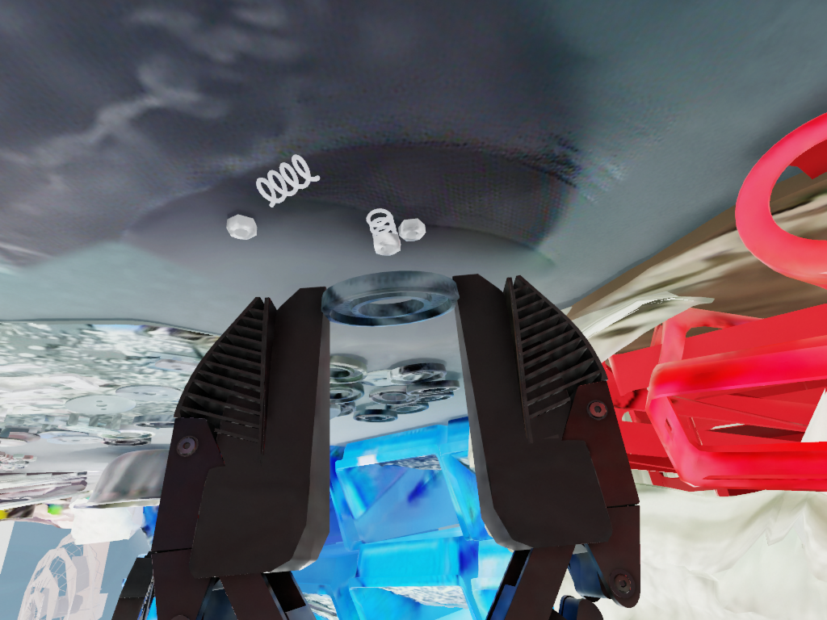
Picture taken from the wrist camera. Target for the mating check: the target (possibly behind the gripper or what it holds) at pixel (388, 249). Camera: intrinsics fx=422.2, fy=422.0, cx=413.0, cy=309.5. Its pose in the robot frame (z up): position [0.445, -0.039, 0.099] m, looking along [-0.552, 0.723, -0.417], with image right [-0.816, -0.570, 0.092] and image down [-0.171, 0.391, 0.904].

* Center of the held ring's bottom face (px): (390, 294)
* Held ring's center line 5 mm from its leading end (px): (391, 308)
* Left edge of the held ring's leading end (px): (322, 300)
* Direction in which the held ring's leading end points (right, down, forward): [-0.10, -0.96, 0.25]
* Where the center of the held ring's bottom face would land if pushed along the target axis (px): (386, 253)
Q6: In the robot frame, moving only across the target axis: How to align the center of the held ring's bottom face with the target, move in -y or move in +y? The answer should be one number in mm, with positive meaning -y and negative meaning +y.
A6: 2.2
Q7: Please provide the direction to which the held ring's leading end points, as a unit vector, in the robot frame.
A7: [0.11, -0.13, -0.99]
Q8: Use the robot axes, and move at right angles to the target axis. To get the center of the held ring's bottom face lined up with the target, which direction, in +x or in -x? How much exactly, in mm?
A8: +x, 0.9 mm
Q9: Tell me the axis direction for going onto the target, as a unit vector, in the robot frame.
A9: [0.00, 0.00, -1.00]
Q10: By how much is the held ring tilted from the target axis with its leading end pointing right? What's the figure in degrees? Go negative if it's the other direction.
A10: -1
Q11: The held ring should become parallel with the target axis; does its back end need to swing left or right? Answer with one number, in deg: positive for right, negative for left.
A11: -1
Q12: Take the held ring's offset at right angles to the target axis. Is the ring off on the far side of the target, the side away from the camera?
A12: Yes
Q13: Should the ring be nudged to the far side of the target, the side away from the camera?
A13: No
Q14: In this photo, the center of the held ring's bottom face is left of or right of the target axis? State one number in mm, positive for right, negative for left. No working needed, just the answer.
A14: -0.5
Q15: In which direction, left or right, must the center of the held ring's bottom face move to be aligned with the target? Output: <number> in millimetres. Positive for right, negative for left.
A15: 0.5
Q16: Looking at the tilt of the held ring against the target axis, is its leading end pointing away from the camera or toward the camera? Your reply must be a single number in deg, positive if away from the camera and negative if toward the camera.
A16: -10
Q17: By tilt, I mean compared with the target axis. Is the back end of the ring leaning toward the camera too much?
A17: No
